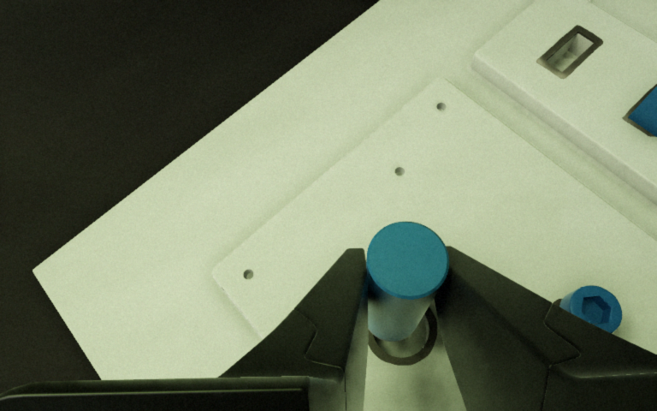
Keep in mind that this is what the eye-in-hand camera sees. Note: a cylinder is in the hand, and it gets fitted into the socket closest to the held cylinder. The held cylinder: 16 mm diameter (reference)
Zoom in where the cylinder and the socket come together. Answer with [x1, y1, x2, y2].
[310, 240, 480, 410]
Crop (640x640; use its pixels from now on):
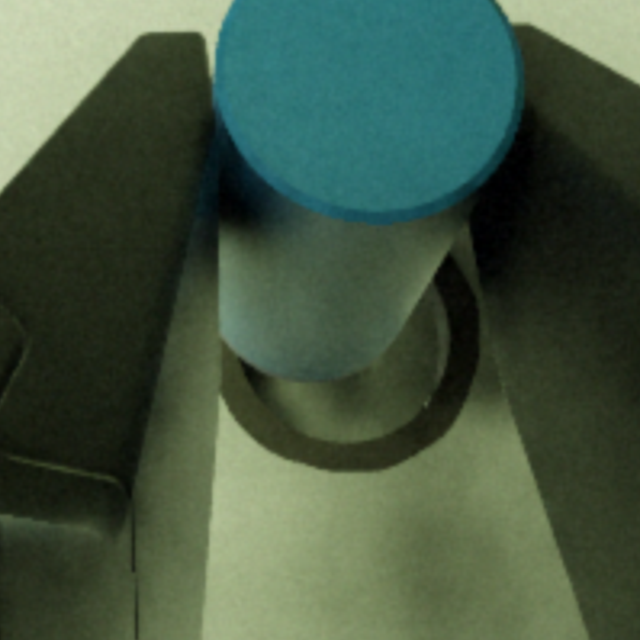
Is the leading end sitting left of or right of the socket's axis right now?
Left
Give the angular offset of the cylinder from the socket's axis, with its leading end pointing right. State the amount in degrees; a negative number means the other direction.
-2
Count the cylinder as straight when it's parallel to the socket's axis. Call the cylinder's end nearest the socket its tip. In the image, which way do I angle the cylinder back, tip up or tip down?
Tip up
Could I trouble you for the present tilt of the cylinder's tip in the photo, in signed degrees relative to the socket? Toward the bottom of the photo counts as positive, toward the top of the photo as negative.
+3°
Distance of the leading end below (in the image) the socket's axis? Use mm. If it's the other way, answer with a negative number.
-3.1
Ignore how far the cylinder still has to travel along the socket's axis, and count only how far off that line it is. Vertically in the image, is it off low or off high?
High
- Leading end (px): (305, 277)
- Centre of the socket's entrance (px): (341, 330)
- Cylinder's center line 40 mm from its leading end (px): (353, 121)
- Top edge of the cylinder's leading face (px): (299, 176)
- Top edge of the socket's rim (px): (335, 222)
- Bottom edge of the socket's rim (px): (347, 443)
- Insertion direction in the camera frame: [0.08, 0.38, 0.92]
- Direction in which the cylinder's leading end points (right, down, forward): [0.05, 0.43, 0.90]
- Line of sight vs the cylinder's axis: 13°
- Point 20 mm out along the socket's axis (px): (358, 292)
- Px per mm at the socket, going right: 12.6
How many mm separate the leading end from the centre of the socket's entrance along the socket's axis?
Unclear when looking along the axis: roughly 0 to 14 mm. A look from the side would settle it.
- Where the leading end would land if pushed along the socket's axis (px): (301, 292)
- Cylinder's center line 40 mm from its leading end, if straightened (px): (334, 162)
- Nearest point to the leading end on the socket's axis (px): (347, 318)
